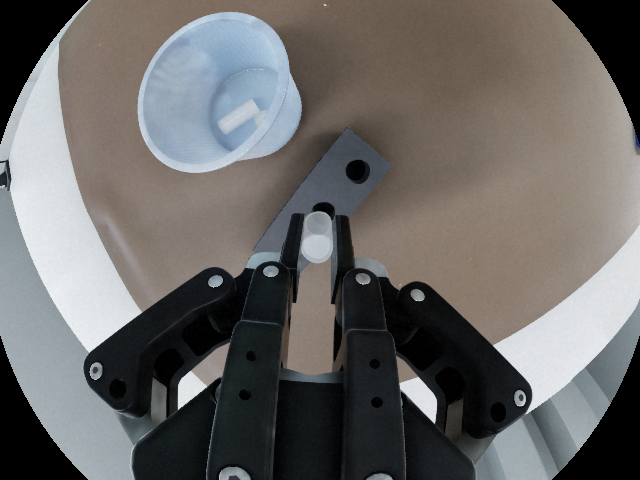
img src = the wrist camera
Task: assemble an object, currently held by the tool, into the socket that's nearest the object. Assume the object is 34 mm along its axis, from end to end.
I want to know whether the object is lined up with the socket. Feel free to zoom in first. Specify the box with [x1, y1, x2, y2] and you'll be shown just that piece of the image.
[260, 160, 360, 260]
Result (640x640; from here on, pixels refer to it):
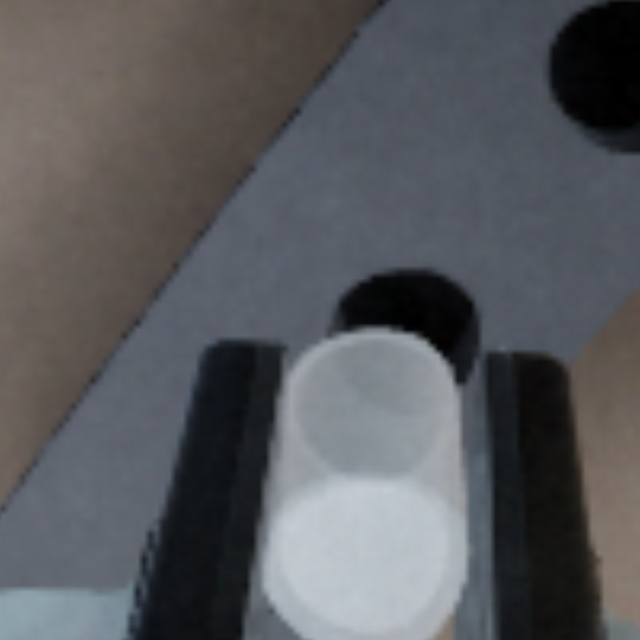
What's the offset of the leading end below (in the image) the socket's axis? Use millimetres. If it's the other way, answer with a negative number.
-4
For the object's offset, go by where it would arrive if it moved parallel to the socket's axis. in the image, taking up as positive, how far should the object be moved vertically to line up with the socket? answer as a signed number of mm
-4 mm
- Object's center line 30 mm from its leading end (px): (365, 543)
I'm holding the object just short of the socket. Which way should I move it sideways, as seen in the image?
Right.
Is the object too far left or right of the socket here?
left
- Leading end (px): (371, 410)
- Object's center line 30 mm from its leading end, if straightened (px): (356, 540)
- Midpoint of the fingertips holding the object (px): (372, 448)
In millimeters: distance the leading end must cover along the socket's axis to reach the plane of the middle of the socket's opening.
Can't tell exactly from this far: about 32 to 50 mm. A closer look would settle it.
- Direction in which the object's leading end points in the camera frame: [0.01, -0.38, 0.93]
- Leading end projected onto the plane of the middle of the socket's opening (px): (384, 306)
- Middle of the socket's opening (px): (405, 341)
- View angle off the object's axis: 18.2 degrees
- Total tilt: 1.3 degrees
